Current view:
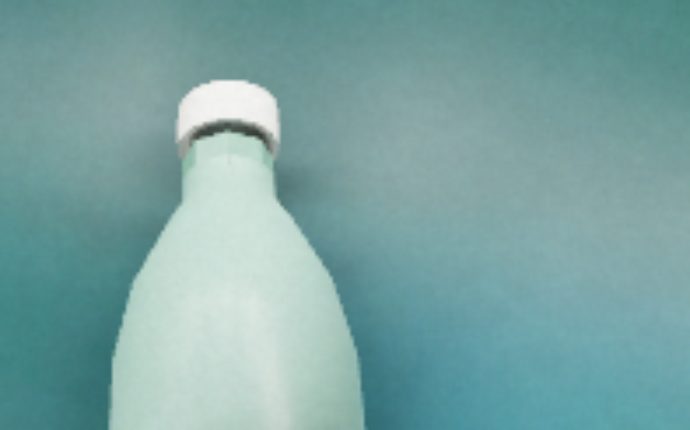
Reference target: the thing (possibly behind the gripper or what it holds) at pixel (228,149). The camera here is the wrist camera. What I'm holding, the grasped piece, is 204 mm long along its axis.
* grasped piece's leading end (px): (227, 160)
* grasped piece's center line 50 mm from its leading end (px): (232, 317)
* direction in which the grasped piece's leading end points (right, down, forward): [0.01, -0.85, 0.52]
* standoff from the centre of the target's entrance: 15 mm
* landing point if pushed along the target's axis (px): (227, 117)
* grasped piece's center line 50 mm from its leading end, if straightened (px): (227, 320)
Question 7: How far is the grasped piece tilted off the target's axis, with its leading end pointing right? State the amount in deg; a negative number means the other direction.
-1
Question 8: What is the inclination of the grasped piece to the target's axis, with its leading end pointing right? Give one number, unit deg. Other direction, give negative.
-1
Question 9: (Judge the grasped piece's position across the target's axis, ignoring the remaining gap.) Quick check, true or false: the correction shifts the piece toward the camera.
False
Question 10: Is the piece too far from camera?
No
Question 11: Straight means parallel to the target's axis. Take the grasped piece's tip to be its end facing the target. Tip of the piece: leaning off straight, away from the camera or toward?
Away
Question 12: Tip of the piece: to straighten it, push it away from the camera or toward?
Toward
